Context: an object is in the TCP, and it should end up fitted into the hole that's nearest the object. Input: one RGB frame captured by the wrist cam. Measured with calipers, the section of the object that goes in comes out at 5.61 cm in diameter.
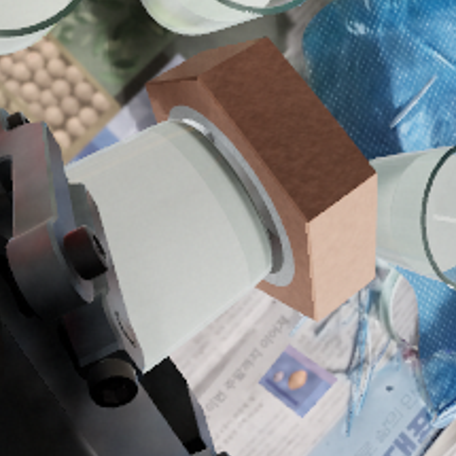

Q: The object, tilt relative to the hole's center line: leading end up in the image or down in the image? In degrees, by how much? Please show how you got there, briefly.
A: Leading end at (220, 196)
30 mm back along its center line: (132, 250)
If it were straight, that would be at (133, 250)
The difference has a component of 0.5 px up in the image
At about 3.56 px/mm, that's 0.5 / 3.56 = 0.1 mm
Its rear end leans asin(0.1 / 30) = 0° that way
So: 0°

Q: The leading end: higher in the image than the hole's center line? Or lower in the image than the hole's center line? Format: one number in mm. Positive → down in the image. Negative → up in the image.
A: -1.8

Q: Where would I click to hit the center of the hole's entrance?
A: (227, 198)

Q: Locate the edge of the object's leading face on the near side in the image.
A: (244, 179)

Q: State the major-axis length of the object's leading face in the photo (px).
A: 182 px

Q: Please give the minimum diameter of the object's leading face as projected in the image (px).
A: 51 px

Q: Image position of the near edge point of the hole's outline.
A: (252, 182)

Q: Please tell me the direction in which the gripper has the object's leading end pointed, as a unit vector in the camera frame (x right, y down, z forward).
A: [0.84, -0.50, 0.21]

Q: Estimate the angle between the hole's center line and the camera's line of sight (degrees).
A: 73°

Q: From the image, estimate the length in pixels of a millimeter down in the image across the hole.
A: 3.0

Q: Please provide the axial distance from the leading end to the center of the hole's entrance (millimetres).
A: 9.3 mm

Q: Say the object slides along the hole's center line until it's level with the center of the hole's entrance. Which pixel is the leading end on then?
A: (245, 179)
